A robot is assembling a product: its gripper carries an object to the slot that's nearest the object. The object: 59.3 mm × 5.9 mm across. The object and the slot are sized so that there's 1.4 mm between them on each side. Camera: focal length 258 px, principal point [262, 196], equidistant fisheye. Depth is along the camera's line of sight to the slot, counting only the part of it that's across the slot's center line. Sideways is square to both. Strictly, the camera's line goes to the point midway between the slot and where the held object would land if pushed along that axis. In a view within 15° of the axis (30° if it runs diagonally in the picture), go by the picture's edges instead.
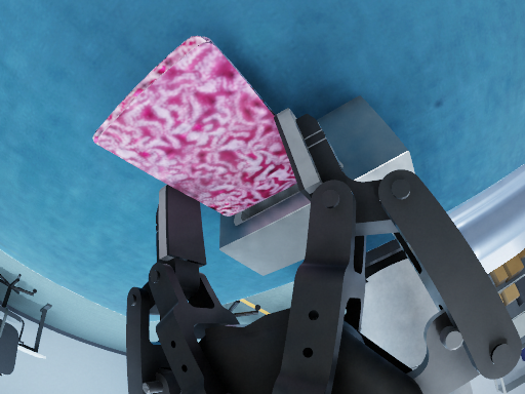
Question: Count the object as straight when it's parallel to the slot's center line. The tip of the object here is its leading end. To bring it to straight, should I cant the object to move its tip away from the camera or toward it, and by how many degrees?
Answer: Tip toward the camera, 14°
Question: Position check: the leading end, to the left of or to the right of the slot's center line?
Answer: left
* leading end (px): [269, 192]
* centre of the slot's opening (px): [283, 193]
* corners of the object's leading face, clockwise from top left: [229, 208], [312, 165], [315, 173], [230, 217]
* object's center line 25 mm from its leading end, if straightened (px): [241, 164]
